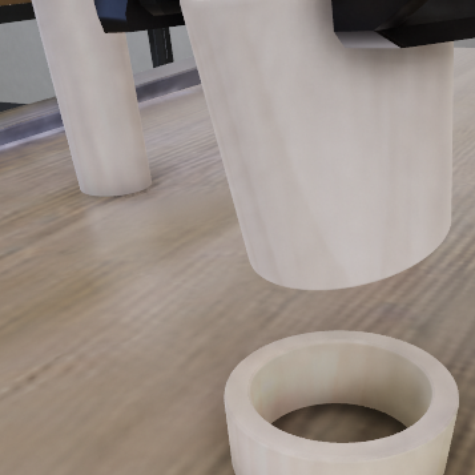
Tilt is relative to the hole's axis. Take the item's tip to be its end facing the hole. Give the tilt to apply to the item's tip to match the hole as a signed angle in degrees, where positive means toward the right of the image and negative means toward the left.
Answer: -10°
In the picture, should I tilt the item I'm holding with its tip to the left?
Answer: Yes
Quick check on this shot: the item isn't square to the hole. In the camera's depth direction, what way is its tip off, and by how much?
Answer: Away from the camera, 7°
